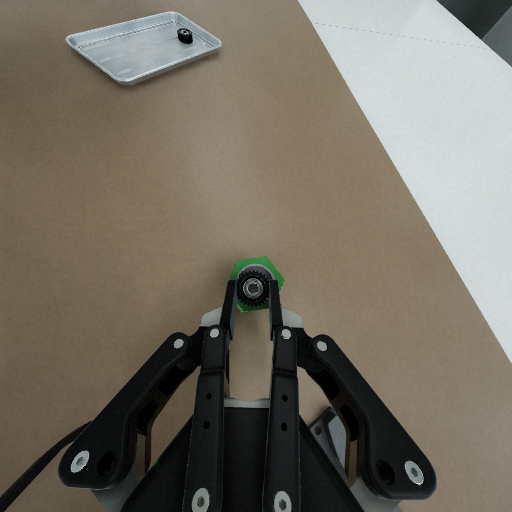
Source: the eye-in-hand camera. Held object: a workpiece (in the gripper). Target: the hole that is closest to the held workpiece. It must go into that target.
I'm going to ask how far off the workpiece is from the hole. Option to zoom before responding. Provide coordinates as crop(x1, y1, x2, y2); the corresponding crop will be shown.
crop(200, 240, 300, 340)
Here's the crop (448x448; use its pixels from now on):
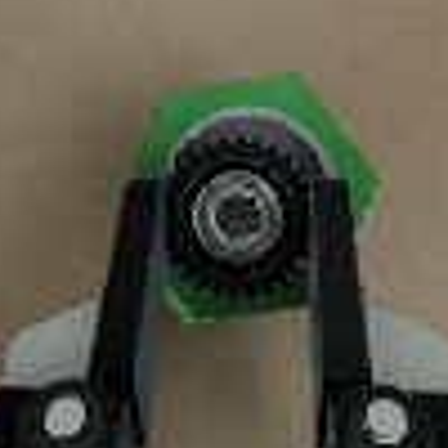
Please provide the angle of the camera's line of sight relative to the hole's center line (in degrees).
5
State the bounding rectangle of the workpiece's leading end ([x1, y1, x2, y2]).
[163, 134, 315, 287]
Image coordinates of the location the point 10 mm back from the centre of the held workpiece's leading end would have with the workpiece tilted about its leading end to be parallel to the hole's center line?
(237, 215)
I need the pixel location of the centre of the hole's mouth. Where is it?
(247, 196)
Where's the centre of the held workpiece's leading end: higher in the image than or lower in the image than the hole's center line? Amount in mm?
2 mm lower
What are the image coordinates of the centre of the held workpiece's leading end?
(239, 210)
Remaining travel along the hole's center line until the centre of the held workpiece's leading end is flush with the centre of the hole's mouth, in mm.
Unclear from nearly end-on: roughly 0 to 17 mm. A look from the side would settle it.
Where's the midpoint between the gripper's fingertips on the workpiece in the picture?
(238, 214)
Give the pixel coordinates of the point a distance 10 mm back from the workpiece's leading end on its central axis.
(237, 216)
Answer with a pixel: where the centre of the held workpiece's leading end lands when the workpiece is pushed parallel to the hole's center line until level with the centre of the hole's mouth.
(240, 209)
